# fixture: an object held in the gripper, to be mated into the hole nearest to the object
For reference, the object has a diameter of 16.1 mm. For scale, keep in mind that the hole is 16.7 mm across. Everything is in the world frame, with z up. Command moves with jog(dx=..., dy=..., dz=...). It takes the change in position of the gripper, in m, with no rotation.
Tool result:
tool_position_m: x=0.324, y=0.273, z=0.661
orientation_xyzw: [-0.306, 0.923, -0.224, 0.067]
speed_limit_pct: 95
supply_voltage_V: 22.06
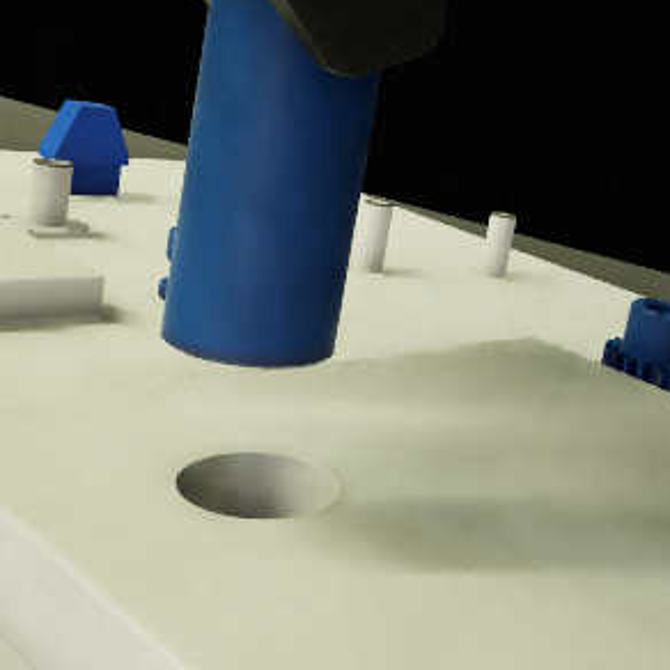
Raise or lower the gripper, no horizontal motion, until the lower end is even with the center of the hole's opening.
jog(dx=0.000, dy=0.000, dz=-0.019)
